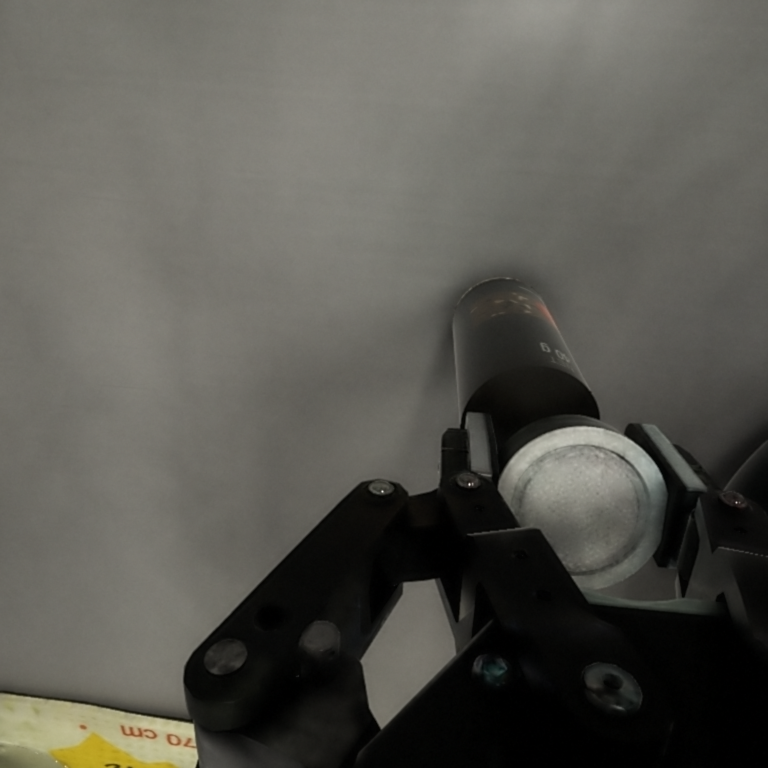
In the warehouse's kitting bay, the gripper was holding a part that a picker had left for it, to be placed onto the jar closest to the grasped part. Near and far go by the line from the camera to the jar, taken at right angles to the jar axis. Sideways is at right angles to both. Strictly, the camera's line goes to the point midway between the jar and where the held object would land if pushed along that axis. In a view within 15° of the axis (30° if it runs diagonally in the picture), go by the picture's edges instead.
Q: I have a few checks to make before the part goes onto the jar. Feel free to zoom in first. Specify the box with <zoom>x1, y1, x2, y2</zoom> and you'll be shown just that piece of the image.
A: <zoom>370, 330, 730, 690</zoom>
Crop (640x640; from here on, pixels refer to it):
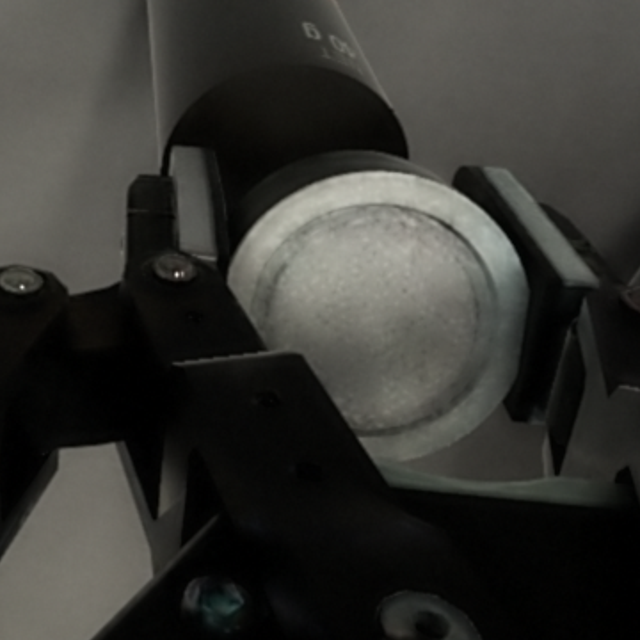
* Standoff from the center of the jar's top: 25.9 mm
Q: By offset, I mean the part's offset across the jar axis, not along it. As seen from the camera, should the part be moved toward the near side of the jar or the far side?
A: near
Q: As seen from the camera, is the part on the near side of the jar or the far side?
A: far
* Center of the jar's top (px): x=283, y=174
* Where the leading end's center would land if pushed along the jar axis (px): x=316, y=192
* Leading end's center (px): x=348, y=288
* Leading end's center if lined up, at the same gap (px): x=309, y=267
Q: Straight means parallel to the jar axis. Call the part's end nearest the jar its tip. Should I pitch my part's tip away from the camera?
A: No.
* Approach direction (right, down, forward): [0.08, -0.45, 0.89]
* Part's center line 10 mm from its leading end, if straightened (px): x=363, y=334
